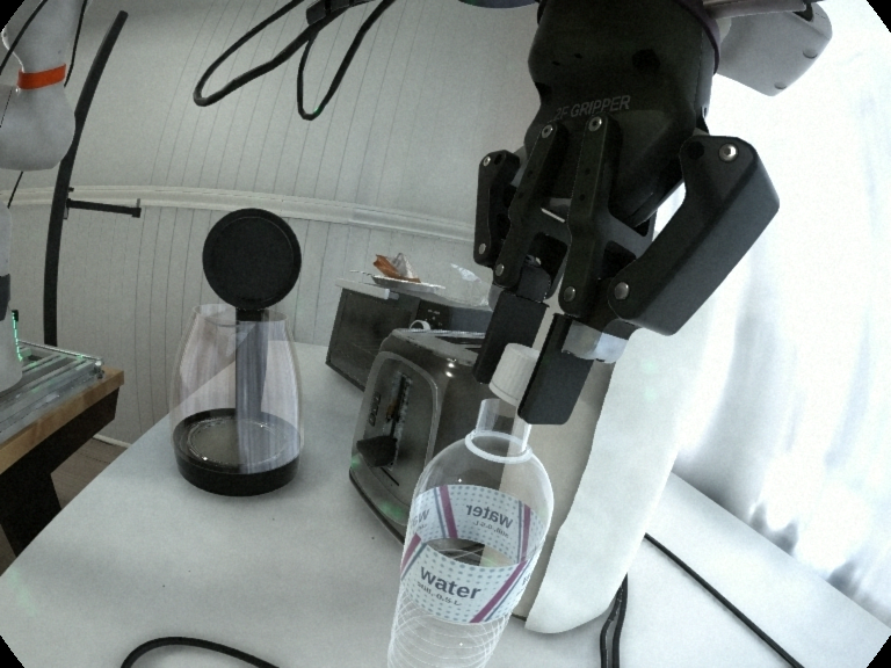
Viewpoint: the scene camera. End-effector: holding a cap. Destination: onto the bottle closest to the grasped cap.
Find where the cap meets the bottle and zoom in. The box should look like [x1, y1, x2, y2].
[470, 330, 600, 460]
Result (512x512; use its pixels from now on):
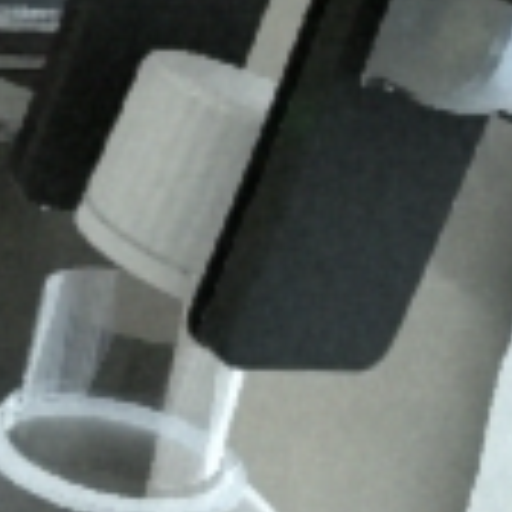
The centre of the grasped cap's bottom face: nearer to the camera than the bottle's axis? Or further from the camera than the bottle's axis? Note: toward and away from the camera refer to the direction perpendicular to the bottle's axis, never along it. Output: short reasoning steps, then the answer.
Lower end at (203, 267), bottle at (151, 304)
Gap along the axis ≈ 6.0 mm
Pushed straight on, it lands at (189, 323)
Its miss has a component of 9.9 px nearer to the camera
Scale that way ≈ 3.0 px/mm
Offset = 9.9 / 3.0 = 3.3 mm
So: Nearer
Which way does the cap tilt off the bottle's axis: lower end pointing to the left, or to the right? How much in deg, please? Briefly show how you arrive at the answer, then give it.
Lower end at (203, 267)
10 mm back along its center line: (244, 176)
If it were straight, that would be at (225, 170)
The difference has a component of 19.5 px to the right
At about 10.17 px/mm, that's 19.5 / 10.17 = 1.9 mm
Its rear end leans asin(1.9 / 10) = 11° that way, so its lower end points to the left
So: Left, 11 degrees
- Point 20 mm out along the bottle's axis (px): (193, 116)
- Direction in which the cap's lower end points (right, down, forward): [-0.36, 0.92, 0.17]
